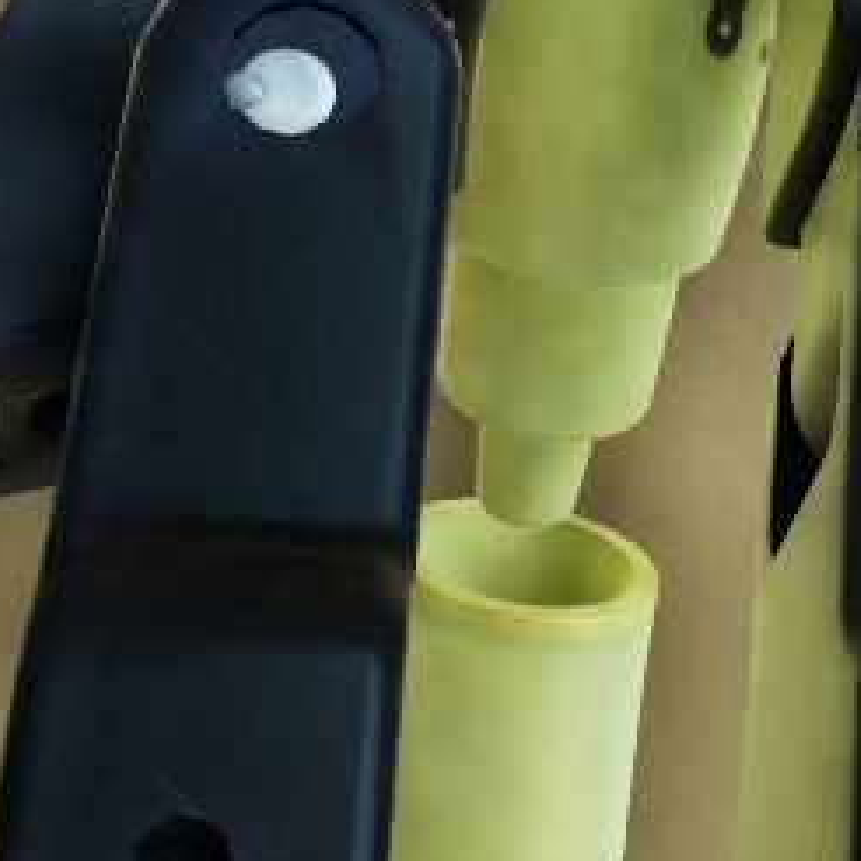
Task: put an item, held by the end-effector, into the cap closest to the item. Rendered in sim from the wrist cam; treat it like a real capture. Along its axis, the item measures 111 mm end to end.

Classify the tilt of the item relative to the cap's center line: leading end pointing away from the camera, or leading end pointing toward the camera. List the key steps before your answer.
Leading end at (519, 534)
20 mm back along its center line: (574, 201)
If it were straight, that would be at (585, 181)
The difference has a component of 16.9 px toward the camera
At about 5.65 px/mm, that's 16.9 / 5.65 = 3.0 mm
Its back end leans asin(3.0 / 20) = 9° that way, so its leading end points away from the camera
Final answer: Away
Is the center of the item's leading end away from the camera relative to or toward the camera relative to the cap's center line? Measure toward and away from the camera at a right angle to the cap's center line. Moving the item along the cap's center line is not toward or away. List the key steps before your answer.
Leading end at (519, 534), cap at (522, 556)
Gap along the axis ≈ 2.8 mm
Pushed straight in, it lands at (510, 581)
Its miss has a component of 26.7 px toward the camera
Scale that way ≈ 7.57 px/mm
Offset = 26.7 / 7.57 = 3.5 mm
Final answer: Toward
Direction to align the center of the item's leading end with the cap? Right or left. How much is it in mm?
0.4 mm right
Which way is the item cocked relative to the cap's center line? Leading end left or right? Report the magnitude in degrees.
1 degree right
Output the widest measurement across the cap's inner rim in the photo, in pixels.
227
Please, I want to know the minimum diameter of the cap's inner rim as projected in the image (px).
92
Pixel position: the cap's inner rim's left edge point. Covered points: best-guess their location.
(410, 535)
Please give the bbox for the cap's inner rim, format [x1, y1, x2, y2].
[411, 508, 633, 607]
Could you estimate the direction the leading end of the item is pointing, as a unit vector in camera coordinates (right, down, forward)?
[-0.16, 0.92, 0.35]
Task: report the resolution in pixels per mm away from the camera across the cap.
7.4
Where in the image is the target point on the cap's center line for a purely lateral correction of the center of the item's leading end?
(531, 509)
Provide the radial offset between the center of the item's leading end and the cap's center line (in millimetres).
3.6
